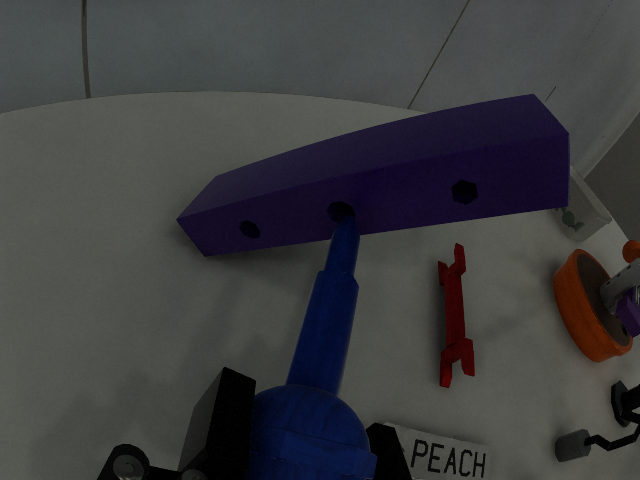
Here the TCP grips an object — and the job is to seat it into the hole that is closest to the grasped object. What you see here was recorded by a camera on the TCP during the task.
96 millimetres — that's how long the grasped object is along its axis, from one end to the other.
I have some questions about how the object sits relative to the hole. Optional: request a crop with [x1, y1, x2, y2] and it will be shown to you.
[300, 180, 430, 310]
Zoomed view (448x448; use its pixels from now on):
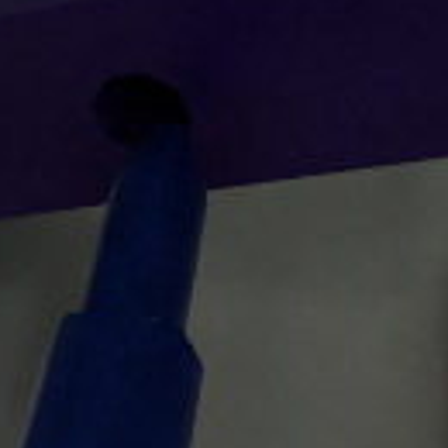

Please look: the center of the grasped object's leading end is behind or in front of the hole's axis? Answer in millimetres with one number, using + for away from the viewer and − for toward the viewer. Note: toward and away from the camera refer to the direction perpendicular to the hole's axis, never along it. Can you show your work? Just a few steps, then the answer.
Leading end at (171, 135), hole at (141, 113)
Gap along the axis ≈ 4.4 mm
Pushed straight in, it lands at (181, 109)
Its miss has a component of 18.2 px toward the viewer
Scale that way ≈ 7.05 px/mm
Offset = 18.2 / 7.05 = 2.6 mm
Final answer: -2.6

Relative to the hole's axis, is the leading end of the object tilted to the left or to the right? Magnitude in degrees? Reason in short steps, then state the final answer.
Leading end at (171, 135)
30 mm back along its center line: (121, 367)
If it were straight, that would be at (92, 352)
The difference has a component of 32.7 px to the right
At about 11.61 px/mm, that's 32.7 / 11.61 = 2.8 mm
Its rear end leans asin(2.8 / 30) = 5° that way, so its leading end points to the left
Final answer: 5 degrees left
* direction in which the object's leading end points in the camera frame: [0.21, -0.71, 0.67]
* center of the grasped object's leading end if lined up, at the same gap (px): (131, 139)
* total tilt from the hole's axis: 6 degrees
